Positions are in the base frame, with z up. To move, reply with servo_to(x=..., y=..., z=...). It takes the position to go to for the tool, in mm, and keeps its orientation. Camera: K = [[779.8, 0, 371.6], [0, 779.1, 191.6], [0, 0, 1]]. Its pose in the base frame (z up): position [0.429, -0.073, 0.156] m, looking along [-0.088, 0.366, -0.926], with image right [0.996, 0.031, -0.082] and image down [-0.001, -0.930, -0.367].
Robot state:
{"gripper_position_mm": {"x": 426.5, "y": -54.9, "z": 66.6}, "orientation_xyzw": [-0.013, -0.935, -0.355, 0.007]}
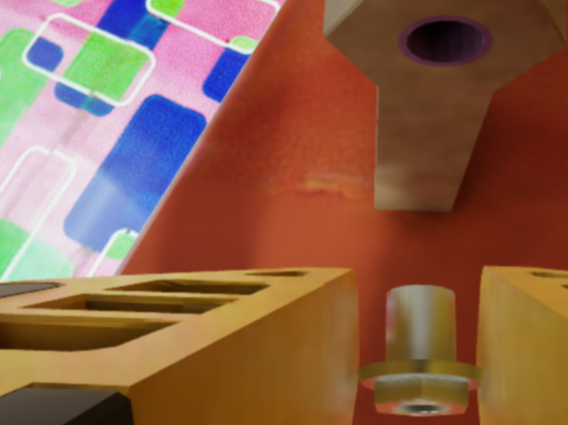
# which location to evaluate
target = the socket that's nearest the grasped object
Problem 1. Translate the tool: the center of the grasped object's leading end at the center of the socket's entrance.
servo_to(x=429.4, y=-21.9, z=68.2)
